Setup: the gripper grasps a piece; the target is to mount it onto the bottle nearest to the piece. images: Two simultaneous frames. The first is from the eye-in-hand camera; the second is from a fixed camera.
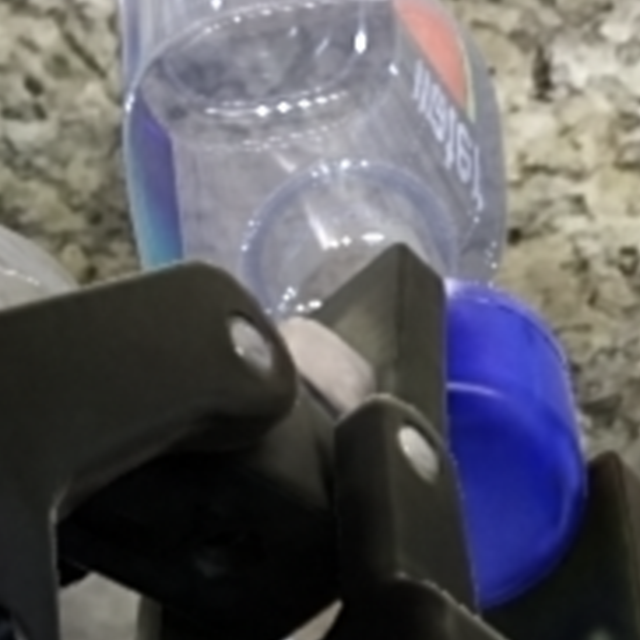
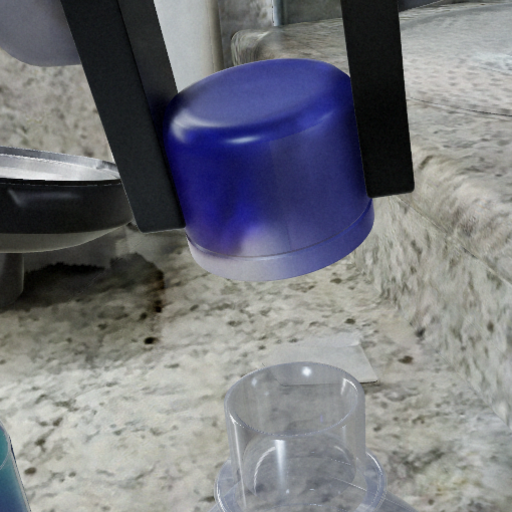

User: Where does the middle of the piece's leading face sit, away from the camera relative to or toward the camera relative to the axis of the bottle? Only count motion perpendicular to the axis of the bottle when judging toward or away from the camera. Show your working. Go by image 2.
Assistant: Image 2: leading end at (281, 229), bottle at (294, 398)
Image 1: leading end at (441, 395), bottle at (369, 320)
Let g be the gap along the axis, d the offset away from image 2's camera, and s the offset to the right in image 2
s ≈ 0.0 mm
In image 2 it looks 27.9 mm out along the axis: 0.83 g + 0.56 d = 27.9
In image 1 it looks 5.1 mm across the axis (right is positive): 0.87 d + 0.49 s = 5.1
Solving: g = 29.7 mm, d = 5.9 mm
Final answer: away
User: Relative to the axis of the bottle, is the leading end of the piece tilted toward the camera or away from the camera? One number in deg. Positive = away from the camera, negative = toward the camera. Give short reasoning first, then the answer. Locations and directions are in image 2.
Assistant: If it were straight, the piece would be seen about 68° from end-on
It's seen about 61° from end-on
Its back end leans 68 - 61 = 7° toward the camera, so its leading end points away from the camera
Final answer: 7
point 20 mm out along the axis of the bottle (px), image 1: (394, 390)
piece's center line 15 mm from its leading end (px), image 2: (264, 143)
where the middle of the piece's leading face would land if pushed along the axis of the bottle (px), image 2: (292, 380)
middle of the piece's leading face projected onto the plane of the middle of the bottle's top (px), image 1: (398, 290)
